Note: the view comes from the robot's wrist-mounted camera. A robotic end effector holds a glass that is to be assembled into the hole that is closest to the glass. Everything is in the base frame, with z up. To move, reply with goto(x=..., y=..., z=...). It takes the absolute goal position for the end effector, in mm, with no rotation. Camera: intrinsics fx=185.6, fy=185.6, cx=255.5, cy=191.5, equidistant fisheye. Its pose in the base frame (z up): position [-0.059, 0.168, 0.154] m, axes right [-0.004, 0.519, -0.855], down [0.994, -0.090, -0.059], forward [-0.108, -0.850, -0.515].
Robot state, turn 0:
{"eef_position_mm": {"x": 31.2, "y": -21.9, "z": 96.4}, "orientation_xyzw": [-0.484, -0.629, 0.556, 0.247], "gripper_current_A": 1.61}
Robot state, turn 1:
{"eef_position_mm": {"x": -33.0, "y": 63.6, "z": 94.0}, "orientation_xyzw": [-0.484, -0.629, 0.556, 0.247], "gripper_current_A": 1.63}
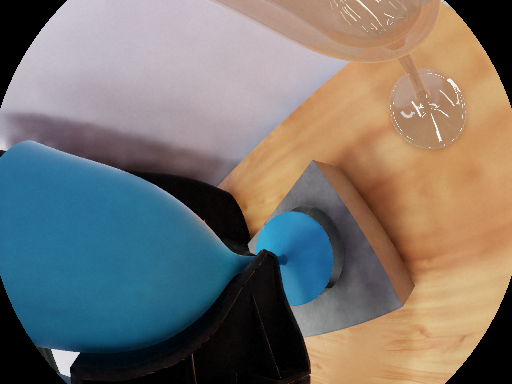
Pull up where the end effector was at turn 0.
{"x": 31.2, "y": -21.9, "z": 96.4}
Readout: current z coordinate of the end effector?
94.0
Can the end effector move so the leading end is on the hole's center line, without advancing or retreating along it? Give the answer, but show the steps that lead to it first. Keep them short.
Now at {"x": -33.0, "y": 63.6, "z": 94.0}
Move by {"x": -2.9, "y": -2.0, "z": 0.0}
x: -33.0 - 2.9 = -35.9
y: 63.6 - 2.0 = 61.6
z: 94.0 + 0.0 = 94.0
Answer: goto(x=-35.9, y=61.6, z=94.0)
